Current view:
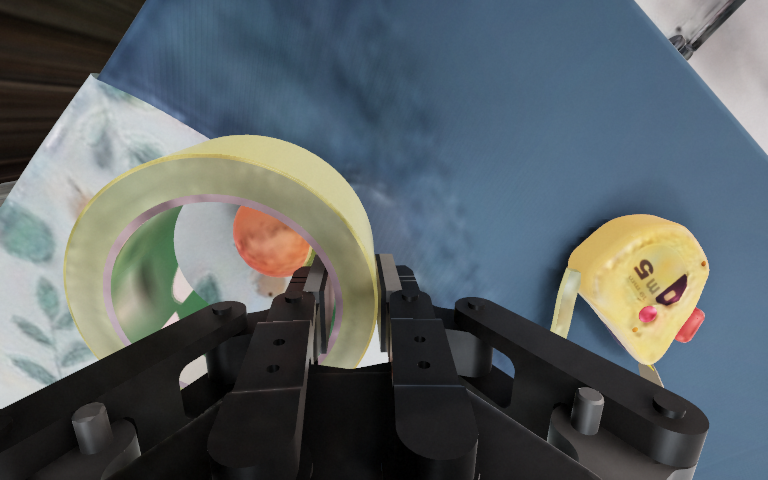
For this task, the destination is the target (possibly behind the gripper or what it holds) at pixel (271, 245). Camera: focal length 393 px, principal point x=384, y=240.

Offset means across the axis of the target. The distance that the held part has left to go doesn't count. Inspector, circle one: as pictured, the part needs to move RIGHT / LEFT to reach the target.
Right
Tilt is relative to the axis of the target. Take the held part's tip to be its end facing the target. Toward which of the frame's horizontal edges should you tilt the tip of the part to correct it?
Toward the bottom edge
